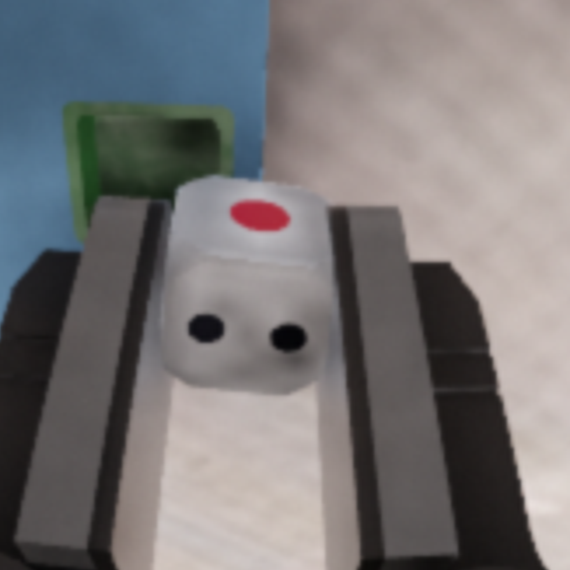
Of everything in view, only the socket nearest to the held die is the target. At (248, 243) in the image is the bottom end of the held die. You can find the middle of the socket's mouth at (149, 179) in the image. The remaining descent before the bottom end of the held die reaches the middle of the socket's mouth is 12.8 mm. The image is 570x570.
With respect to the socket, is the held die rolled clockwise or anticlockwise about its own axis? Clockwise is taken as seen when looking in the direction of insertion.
Clockwise

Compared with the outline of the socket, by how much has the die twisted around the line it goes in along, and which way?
Clockwise, 6.6°.

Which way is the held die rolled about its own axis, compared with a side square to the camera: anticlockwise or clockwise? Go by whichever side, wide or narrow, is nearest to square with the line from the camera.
Clockwise

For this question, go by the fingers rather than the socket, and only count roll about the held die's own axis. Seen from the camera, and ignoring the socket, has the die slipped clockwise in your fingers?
Yes

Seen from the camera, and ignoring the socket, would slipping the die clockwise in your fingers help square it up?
No

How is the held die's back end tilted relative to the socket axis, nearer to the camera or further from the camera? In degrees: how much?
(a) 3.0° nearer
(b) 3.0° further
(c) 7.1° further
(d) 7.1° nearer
a

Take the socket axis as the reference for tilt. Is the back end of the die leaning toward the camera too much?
Yes
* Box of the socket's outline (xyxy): [75, 114, 219, 239]
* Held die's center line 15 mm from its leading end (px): (247, 331)
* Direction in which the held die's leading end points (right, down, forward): [-0.03, -0.46, 0.89]
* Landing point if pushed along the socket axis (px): (252, 182)
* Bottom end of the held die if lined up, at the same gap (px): (133, 239)
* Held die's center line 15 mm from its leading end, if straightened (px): (244, 337)
